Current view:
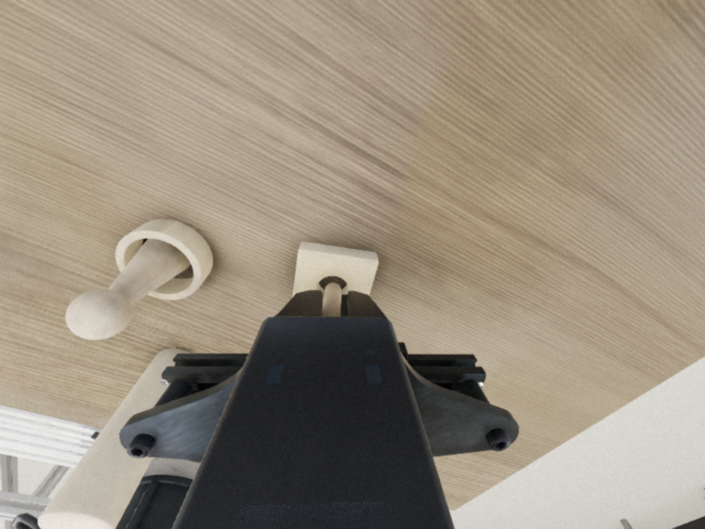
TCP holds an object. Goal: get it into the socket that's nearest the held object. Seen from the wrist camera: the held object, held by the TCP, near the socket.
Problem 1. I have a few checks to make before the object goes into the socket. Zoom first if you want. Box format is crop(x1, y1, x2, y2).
crop(270, 250, 370, 350)
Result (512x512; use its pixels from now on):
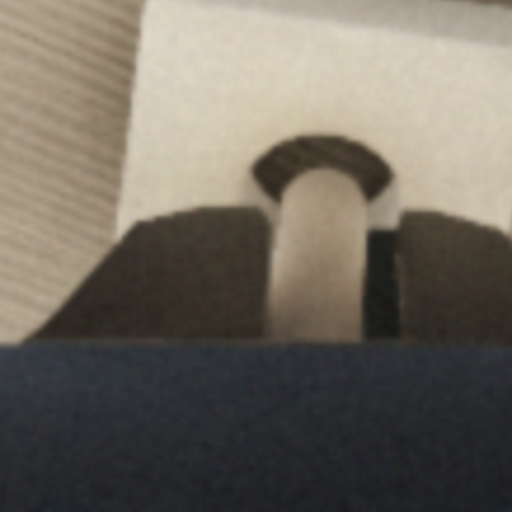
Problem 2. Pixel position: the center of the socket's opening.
[320, 204]
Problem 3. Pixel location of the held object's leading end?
[323, 202]
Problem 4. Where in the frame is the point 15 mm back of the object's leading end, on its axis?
[320, 272]
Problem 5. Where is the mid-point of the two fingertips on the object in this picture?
[318, 309]
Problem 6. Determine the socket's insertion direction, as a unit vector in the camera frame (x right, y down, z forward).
[-0.03, -0.50, 0.86]
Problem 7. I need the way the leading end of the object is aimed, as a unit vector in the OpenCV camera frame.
[-0.05, -0.38, 0.93]
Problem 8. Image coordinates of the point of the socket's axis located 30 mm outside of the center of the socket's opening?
[310, 392]
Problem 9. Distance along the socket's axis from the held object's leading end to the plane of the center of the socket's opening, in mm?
2 mm
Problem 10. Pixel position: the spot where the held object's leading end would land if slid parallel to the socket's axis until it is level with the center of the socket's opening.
[324, 192]
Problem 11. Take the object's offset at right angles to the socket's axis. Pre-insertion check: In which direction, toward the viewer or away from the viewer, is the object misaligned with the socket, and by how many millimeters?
Toward the viewer, 2 mm
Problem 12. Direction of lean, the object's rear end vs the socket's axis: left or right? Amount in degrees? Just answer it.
0 deg
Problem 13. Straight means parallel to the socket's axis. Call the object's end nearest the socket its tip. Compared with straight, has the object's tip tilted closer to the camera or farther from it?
Farther from the camera.
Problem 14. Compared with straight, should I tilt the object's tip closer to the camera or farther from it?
Closer to the camera.
